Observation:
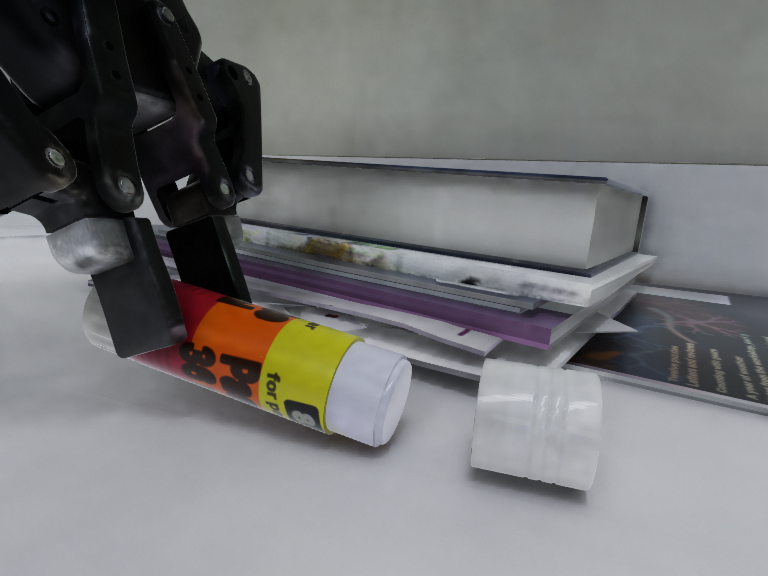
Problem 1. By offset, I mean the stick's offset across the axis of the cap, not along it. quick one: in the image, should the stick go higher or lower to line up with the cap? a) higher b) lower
a

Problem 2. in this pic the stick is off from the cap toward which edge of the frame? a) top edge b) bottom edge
b

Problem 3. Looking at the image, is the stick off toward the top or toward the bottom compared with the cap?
It's off toward the bottom of the image.

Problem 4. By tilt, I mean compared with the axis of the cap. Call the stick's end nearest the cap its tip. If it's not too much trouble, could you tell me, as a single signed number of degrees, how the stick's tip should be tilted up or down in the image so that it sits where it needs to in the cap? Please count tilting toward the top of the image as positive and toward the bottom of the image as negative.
+8°

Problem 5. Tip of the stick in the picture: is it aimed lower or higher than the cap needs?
lower
